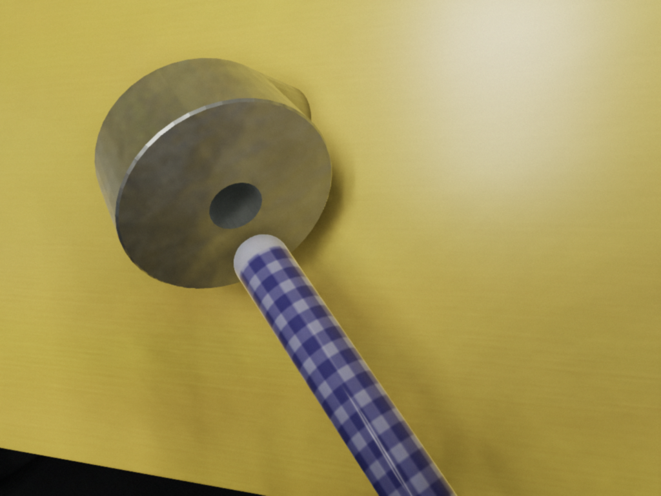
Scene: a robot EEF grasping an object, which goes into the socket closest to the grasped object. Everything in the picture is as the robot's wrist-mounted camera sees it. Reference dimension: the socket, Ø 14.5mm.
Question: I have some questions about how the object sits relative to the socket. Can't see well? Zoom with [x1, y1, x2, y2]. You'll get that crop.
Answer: [130, 110, 430, 410]
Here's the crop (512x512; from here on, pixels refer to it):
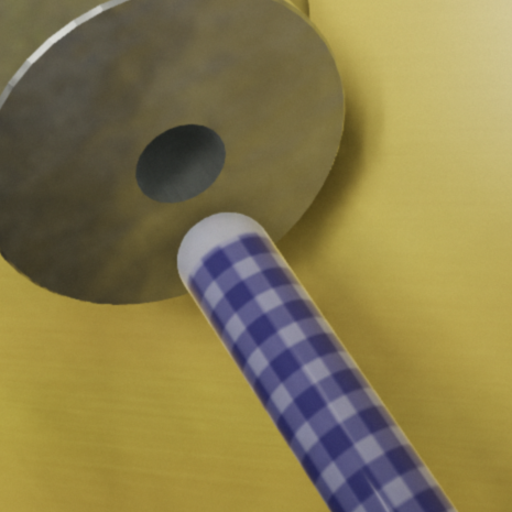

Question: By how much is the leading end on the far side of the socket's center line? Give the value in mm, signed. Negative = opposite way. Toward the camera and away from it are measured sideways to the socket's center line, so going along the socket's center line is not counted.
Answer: +1.9

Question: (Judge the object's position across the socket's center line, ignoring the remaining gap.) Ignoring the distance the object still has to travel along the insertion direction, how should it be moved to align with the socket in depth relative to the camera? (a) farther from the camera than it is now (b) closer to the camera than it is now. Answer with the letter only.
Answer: b

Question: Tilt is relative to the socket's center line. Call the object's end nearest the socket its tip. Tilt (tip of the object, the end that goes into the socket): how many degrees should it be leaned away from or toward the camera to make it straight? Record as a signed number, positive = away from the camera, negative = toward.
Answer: 9.0°

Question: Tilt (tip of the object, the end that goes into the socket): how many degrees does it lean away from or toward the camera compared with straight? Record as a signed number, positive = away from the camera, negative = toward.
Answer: -9.0°
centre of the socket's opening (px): (181, 164)
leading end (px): (206, 228)
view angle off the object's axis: 55.6 deg

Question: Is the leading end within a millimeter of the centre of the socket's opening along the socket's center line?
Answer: no
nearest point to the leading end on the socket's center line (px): (213, 212)
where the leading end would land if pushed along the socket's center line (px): (174, 179)
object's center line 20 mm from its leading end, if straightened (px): (267, 322)
